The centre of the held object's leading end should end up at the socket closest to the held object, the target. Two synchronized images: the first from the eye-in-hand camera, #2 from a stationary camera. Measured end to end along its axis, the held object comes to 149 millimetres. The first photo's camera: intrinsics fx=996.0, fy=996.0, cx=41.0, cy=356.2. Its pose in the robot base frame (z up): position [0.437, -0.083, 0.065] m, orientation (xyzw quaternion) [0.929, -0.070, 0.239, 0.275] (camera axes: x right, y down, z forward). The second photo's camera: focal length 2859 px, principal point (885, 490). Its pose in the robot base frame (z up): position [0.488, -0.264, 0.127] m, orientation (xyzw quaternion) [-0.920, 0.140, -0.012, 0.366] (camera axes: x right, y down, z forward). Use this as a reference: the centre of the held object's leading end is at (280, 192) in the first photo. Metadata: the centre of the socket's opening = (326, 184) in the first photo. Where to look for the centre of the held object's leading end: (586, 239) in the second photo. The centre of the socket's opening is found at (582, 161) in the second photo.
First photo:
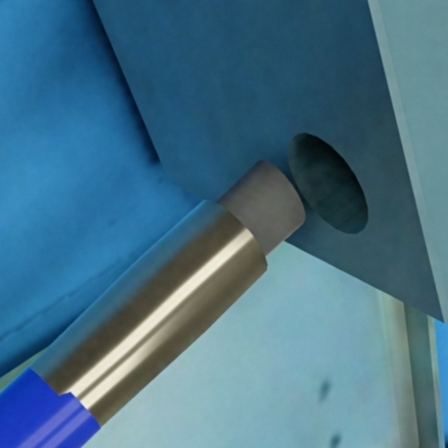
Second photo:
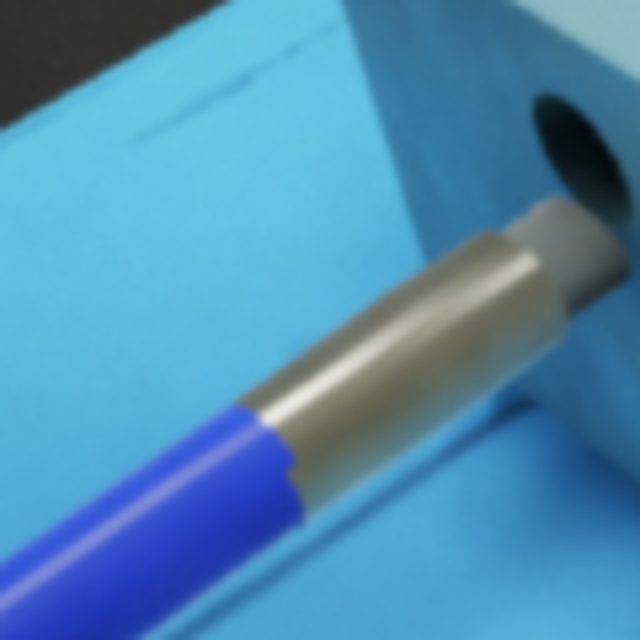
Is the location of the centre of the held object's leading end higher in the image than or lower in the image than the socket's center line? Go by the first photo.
Higher

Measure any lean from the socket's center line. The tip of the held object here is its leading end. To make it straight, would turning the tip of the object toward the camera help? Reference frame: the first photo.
No

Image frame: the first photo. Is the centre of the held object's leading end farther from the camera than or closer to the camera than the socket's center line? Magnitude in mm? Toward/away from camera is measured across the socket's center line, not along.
Farther, 5 mm
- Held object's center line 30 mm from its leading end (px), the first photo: (43, 416)
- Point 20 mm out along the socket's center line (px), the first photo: (149, 318)
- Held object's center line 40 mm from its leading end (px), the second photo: (99, 583)
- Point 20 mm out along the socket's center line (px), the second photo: (329, 312)
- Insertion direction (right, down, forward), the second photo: [0.76, -0.52, 0.40]
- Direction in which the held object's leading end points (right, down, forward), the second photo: [0.67, -0.55, 0.49]
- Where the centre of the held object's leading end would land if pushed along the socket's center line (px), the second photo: (608, 226)
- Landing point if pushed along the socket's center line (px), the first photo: (295, 181)
